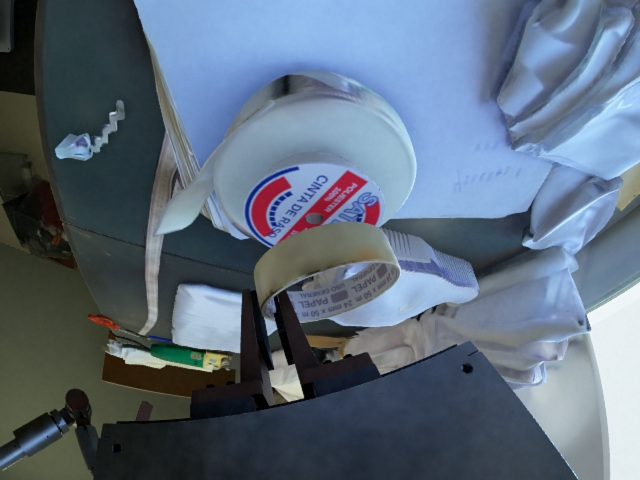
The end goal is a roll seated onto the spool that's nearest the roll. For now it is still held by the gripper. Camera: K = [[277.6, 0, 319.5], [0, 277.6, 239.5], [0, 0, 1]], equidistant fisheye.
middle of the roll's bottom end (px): [322, 263]
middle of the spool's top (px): [315, 219]
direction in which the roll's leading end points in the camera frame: [-0.27, -0.82, 0.51]
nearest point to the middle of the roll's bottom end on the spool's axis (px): [316, 246]
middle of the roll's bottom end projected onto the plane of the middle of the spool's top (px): [320, 238]
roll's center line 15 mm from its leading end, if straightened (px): [324, 287]
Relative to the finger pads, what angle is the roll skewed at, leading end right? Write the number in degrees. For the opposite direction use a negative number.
0
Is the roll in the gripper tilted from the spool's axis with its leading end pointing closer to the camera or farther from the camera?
closer
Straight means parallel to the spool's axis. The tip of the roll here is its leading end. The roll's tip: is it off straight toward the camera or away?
Toward, by 3°.
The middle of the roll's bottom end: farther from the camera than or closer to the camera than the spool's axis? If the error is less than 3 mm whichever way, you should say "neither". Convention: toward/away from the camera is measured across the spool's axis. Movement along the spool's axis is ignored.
farther
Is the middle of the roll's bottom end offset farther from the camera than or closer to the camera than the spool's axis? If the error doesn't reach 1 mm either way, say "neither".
farther
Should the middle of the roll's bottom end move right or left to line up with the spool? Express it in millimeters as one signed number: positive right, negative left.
-2
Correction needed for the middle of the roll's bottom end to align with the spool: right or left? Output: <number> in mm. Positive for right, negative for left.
-2
